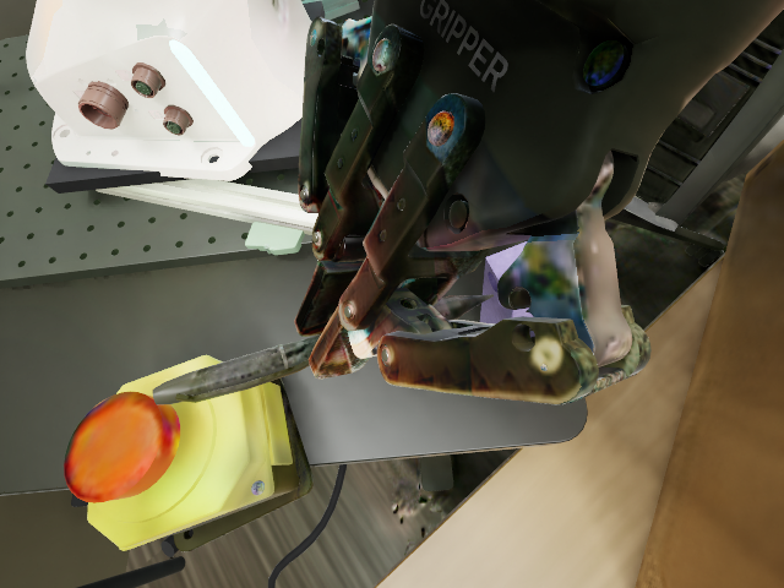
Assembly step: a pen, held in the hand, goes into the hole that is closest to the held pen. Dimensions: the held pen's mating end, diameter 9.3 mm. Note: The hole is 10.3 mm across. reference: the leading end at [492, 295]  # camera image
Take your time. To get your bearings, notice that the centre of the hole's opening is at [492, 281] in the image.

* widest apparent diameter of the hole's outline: 22 px
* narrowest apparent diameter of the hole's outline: 6 px
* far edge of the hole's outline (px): [490, 283]
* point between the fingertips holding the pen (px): [327, 345]
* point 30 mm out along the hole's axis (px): [433, 305]
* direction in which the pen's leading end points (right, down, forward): [0.90, -0.24, 0.36]
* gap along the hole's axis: 0.28 cm
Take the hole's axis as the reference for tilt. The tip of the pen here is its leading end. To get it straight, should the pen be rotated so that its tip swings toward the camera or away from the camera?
Toward the camera
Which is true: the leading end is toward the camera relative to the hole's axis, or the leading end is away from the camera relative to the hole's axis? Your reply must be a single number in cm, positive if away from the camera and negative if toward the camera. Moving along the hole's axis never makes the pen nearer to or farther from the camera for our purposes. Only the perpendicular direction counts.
-0.11
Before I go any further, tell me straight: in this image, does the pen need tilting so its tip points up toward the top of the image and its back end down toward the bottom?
Yes
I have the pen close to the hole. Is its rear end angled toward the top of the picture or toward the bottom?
Top
